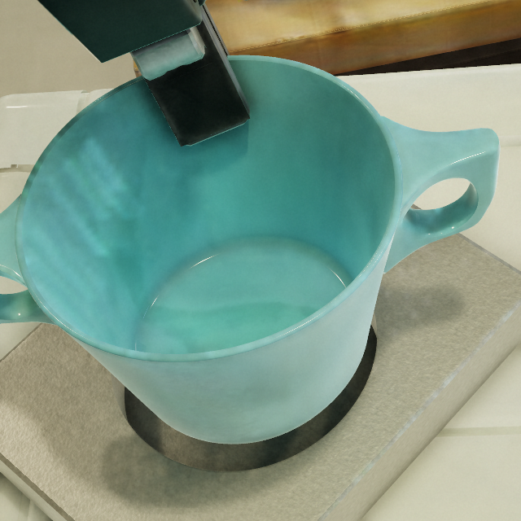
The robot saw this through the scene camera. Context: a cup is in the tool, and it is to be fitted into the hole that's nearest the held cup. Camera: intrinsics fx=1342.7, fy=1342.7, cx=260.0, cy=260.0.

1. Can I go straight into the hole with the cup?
Not yet. Tilt the cup's rear end 4 degrees to the near side, pivoting on its bottom. Shift the cup 2.5 mm left and 2.4 mm to the far side. Then push it straight in.
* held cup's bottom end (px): (251, 342)
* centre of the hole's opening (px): (243, 345)
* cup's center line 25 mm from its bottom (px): (237, 289)
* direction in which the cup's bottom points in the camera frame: [0.15, 0.61, 0.78]
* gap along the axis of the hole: 4.5 mm
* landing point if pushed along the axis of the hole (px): (253, 350)
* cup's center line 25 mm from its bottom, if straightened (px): (238, 294)
